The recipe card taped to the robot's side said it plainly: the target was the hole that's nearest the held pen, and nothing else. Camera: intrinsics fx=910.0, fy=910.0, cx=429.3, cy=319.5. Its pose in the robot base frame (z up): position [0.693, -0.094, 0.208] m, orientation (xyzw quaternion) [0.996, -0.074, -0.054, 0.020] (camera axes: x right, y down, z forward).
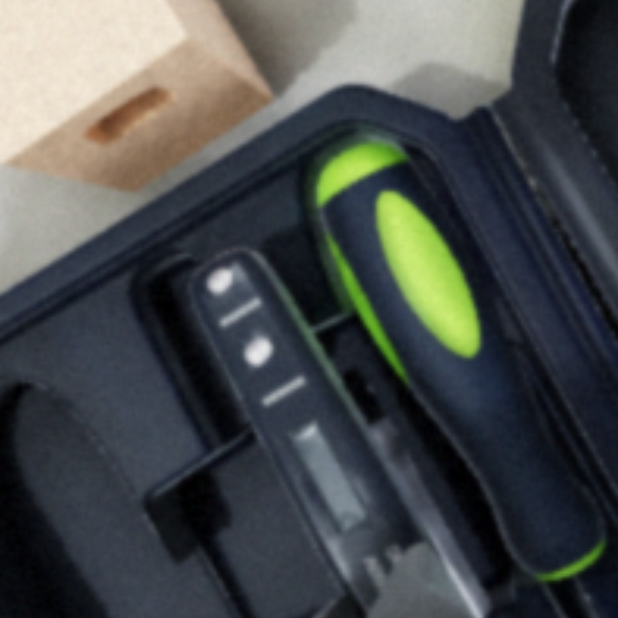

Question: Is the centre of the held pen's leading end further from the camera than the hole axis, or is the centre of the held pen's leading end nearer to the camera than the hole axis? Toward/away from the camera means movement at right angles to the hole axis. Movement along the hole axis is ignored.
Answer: Nearer
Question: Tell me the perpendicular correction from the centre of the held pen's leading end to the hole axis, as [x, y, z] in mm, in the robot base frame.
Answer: [-1.0, -0.4, -3.5]
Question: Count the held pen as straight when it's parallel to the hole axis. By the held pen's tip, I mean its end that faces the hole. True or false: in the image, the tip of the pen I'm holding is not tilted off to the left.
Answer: True
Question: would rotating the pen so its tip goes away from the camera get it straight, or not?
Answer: no
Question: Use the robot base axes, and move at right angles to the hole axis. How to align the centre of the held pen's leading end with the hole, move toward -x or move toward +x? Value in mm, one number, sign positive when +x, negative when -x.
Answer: -1
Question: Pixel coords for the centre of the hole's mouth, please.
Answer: [130, 116]
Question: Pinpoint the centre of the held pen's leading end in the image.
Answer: [218, 260]
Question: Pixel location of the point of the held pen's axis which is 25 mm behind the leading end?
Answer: [283, 376]
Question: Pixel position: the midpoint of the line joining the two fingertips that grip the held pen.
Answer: [397, 600]
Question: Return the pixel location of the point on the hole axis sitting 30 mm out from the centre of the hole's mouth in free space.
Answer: [212, 251]
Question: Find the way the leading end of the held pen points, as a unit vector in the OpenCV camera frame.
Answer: [-0.50, -0.85, 0.16]
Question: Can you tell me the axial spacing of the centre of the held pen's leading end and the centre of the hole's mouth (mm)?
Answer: 33
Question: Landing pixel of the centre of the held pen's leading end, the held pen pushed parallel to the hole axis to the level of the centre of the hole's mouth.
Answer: [126, 109]
